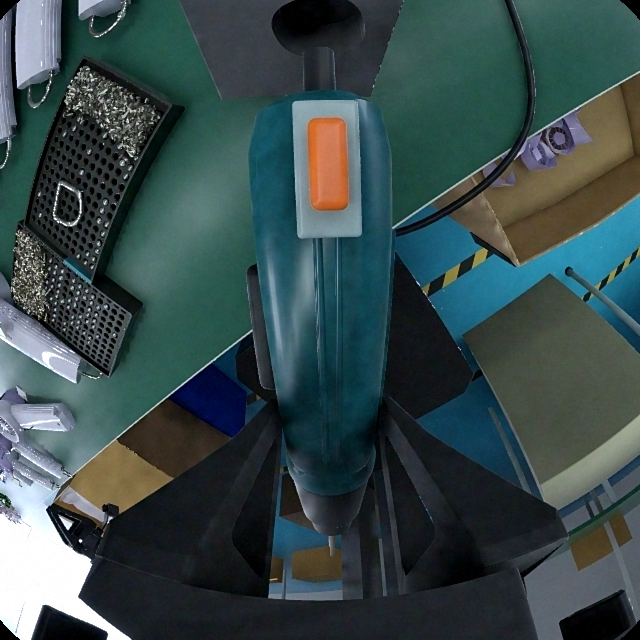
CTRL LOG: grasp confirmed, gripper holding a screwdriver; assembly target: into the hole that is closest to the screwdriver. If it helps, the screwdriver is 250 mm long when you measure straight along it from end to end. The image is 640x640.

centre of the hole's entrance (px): (318, 28)
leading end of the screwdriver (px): (318, 52)
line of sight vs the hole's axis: 40 deg
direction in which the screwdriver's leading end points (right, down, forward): [-0.03, -0.93, -0.38]
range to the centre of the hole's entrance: 10.5 cm
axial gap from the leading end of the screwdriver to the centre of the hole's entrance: 10 mm
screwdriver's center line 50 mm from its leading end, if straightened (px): (320, 204)
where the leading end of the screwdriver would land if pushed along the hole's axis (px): (317, 32)
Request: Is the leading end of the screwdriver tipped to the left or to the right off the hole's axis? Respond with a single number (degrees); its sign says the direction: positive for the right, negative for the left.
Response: -1
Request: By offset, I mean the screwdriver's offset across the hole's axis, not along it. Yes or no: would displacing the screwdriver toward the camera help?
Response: Yes
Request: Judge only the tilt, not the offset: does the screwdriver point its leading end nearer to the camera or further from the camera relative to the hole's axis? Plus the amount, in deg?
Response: nearer, 17 deg
